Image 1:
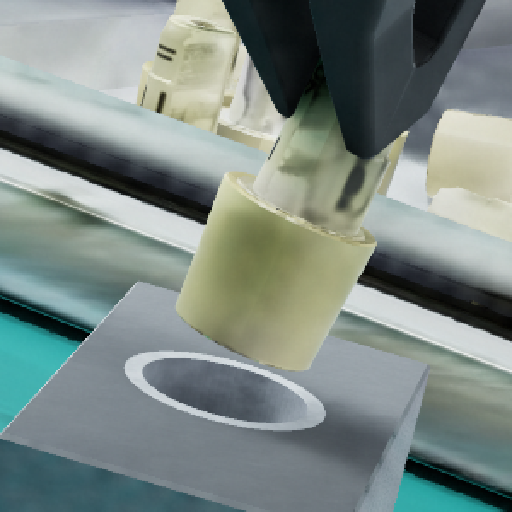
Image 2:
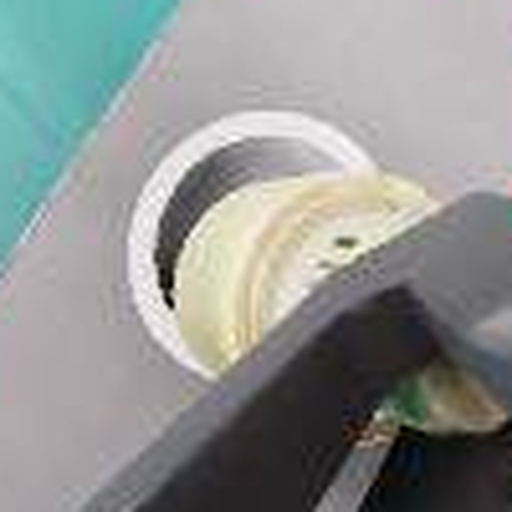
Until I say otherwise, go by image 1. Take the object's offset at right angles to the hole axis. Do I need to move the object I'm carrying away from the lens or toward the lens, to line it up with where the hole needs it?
I need to move it away from the lens.

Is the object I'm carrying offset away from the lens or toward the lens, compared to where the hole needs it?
It's offset toward the lens.

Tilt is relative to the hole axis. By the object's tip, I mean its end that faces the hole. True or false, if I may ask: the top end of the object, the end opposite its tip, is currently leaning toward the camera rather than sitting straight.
False

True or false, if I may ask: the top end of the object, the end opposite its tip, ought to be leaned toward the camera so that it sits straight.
True

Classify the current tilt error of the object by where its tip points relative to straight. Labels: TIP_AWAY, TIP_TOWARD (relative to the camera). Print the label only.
TIP_TOWARD

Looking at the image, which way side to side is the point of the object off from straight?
Left

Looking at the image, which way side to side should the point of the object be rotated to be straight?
Right

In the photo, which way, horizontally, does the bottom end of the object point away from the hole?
Left
